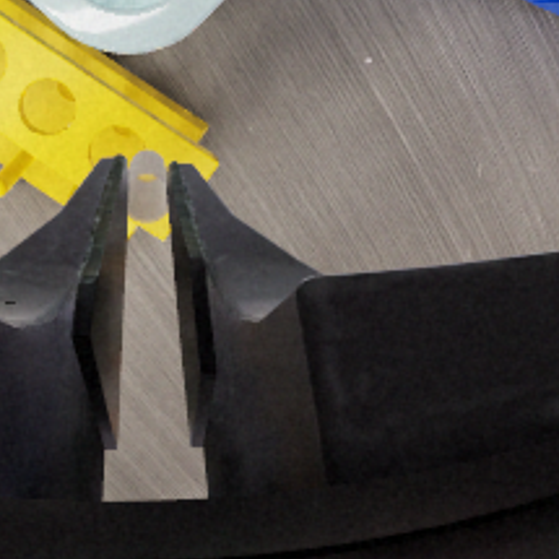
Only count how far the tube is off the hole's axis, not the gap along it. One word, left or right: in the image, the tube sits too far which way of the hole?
right

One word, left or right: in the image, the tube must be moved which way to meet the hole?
left

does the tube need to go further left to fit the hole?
yes

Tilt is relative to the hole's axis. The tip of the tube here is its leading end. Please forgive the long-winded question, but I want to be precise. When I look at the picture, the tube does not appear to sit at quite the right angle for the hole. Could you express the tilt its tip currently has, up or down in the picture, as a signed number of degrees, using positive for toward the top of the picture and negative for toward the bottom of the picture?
-8°

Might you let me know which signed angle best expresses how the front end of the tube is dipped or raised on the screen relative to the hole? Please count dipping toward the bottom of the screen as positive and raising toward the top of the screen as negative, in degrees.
+8°

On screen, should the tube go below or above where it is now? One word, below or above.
below
